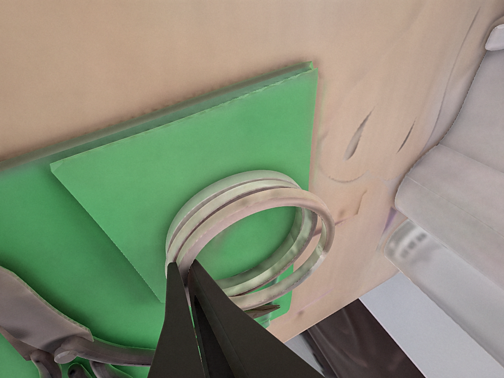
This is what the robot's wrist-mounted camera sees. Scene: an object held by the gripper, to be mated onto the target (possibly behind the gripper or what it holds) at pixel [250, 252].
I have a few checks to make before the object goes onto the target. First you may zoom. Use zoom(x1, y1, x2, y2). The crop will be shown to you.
zoom(140, 118, 400, 378)
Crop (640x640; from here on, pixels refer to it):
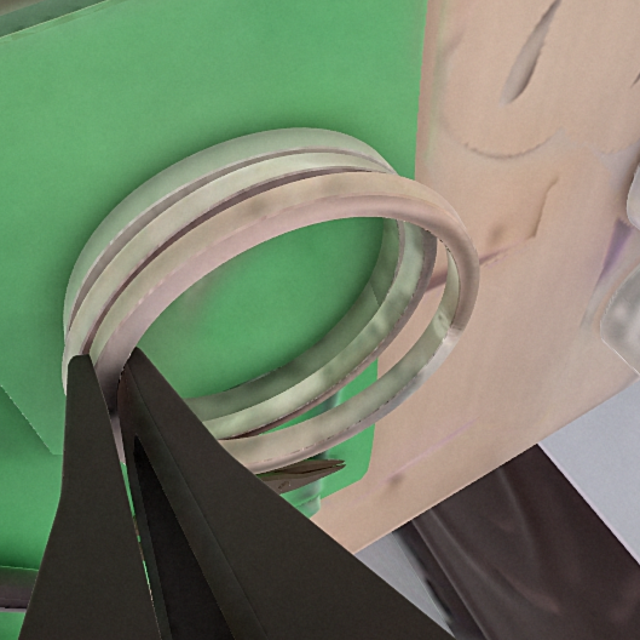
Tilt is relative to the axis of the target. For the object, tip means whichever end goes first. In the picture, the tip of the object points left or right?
right
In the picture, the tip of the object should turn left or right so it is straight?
left
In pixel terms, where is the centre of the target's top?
[273, 331]
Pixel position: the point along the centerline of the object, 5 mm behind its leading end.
[303, 353]
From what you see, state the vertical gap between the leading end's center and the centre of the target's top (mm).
3.6
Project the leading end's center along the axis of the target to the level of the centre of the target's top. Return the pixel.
[286, 323]
